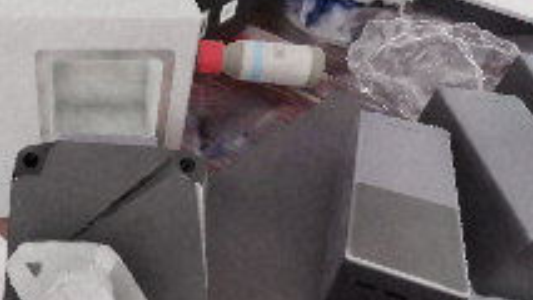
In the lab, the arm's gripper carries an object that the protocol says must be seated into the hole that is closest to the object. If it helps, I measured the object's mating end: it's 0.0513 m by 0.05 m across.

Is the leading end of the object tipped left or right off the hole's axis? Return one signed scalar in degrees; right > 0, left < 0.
4
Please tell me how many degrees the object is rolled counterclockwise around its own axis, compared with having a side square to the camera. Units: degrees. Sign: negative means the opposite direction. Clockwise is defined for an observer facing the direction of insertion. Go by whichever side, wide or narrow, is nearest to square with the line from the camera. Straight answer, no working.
-1
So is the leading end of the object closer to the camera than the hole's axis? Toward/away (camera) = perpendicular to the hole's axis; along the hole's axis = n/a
No
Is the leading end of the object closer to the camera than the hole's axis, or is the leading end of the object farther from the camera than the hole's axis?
Farther
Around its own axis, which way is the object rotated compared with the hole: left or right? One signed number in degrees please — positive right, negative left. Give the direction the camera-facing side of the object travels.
0
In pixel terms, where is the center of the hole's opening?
(104, 105)
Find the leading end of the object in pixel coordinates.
(104, 163)
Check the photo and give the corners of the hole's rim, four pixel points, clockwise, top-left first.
(46, 59), (164, 58), (153, 144), (51, 146)
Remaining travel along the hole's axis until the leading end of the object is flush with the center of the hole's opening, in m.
0.009 m
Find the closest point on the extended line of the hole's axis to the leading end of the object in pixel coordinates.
(105, 115)
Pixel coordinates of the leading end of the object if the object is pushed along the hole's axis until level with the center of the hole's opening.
(103, 152)
